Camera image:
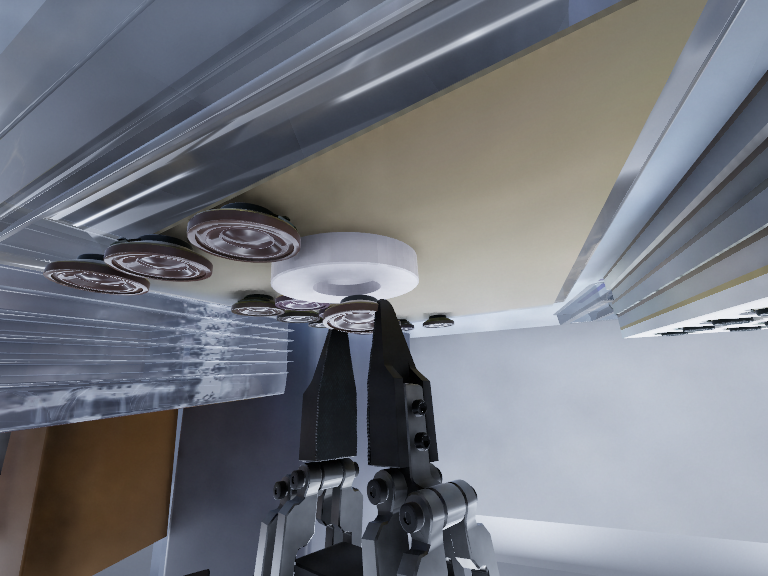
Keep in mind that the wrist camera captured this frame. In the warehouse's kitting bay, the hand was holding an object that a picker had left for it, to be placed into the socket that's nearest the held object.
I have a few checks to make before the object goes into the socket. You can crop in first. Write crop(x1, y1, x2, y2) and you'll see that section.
crop(270, 200, 450, 380)
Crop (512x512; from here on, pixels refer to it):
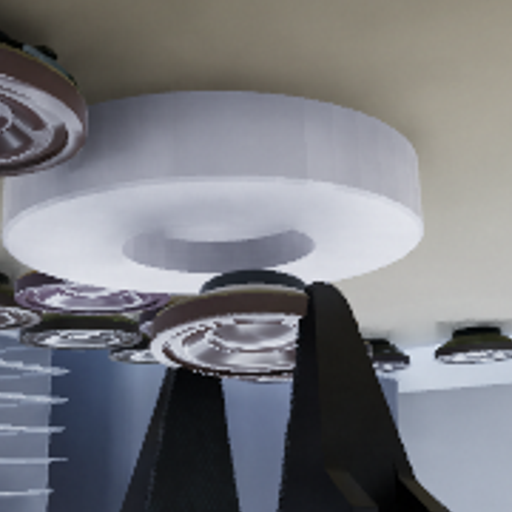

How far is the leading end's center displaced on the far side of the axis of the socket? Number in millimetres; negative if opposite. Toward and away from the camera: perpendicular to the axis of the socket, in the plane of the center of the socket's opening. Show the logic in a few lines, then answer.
Leading end at [254, 288], socket at [219, 250]
Gap along the axis ≈ 8.3 mm
Pushed straight in, it lands at [253, 239]
Its miss has a component of 9.4 px to the near side
Scale that way ≈ 1.62 px/mm
Offset = 9.4 / 1.62 = 5.8 mm
=> -5.8

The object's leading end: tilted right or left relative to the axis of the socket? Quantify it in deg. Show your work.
Leading end at [254, 288]
10 mm back along its center line: [255, 347]
If it were straight, that would be at [256, 349]
The difference has a component of 1.7 px left
At about 6.32 px/mm, that's 1.7 / 6.32 = 0.3 mm
Its back end leans asin(0.3 / 10) = 2° that way, so its leading end points right
=> right, 2°

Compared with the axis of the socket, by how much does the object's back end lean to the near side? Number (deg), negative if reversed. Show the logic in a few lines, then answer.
If it were straight, the object would be seen about 77° from end-on
It's seen about 68° from end-on
Its back end leans 77 - 68 = 9° to the near side, so its leading end points to the far side
=> 9

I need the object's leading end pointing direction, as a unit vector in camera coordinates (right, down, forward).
[-0.04, -0.91, 0.42]

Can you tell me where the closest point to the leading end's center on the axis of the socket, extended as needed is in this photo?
[220, 297]
